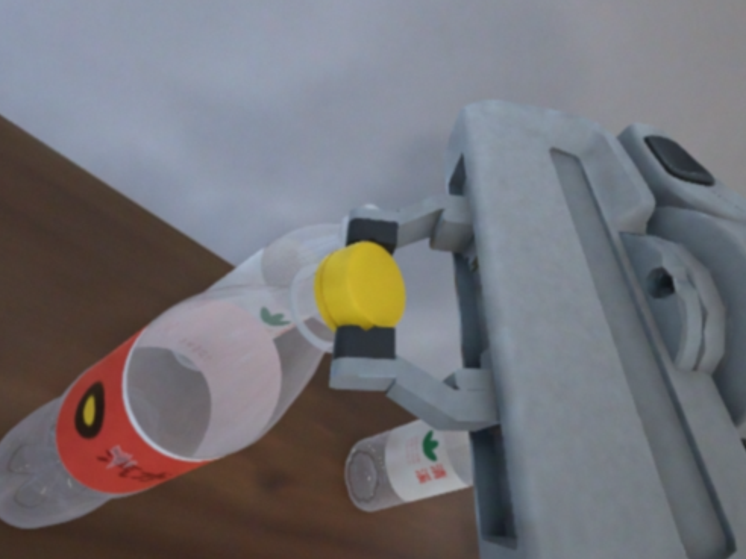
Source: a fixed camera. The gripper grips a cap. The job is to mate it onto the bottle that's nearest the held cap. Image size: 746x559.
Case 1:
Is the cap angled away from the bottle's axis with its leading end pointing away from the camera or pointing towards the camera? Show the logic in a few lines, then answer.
If it were straight, the cap would be seen about 54° from end-on
It's seen about 49° from end-on
Its tail end leans 54 - 49 = 5° towards the camera, so its leading end points away from the camera
Answer: away
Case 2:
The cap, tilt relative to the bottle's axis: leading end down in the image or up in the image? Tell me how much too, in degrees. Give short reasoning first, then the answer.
Leading end at [348, 294]
10 mm back along its center line: [370, 286]
If it were straight, that would be at [369, 282]
The difference has a component of 4.2 px down in the image
At about 2.99 px/mm, that's 4.2 / 2.99 = 1.4 mm
Its tail end leans asin(1.4 / 10) = 8° that way, so its leading end points up in the image
Answer: up, 8 degrees
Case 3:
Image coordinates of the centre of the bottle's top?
[330, 304]
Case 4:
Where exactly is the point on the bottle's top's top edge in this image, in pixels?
[308, 264]
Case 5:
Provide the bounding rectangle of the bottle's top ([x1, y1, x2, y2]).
[292, 263, 362, 350]
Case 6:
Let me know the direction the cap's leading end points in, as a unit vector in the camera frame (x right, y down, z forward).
[-0.82, 0.35, 0.46]
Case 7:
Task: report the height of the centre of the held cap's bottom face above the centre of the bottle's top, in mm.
8.8 mm
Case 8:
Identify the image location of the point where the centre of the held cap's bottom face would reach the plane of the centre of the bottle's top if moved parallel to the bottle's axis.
[330, 304]
